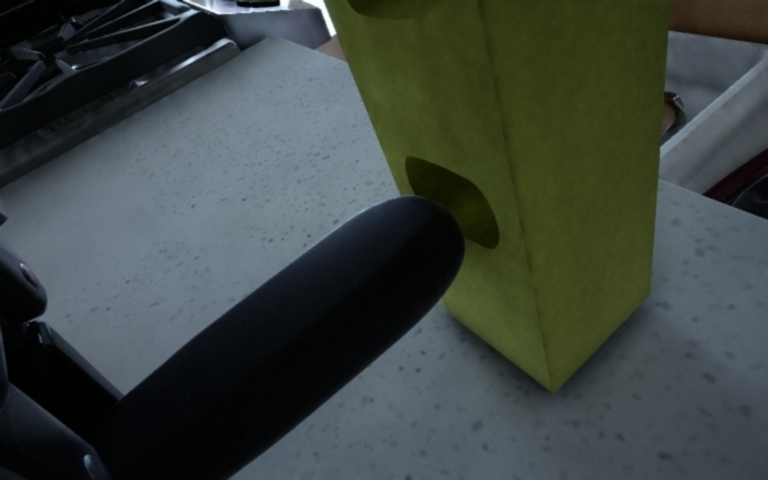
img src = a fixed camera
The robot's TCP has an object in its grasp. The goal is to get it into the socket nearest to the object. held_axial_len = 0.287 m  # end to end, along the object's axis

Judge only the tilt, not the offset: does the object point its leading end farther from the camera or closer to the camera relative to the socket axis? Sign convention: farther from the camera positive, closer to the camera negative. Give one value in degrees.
-1

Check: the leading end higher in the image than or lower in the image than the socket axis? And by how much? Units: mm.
2.5 mm lower

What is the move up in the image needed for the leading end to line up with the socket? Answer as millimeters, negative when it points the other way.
2.5

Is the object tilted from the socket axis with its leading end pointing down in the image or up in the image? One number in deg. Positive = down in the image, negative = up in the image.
0
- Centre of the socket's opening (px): [448, 201]
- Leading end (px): [448, 215]
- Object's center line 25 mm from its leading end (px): [368, 279]
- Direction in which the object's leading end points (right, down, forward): [0.76, -0.60, 0.24]
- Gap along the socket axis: 1.9 mm
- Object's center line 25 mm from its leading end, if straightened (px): [368, 278]
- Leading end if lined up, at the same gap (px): [442, 206]
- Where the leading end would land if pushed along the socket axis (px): [454, 210]
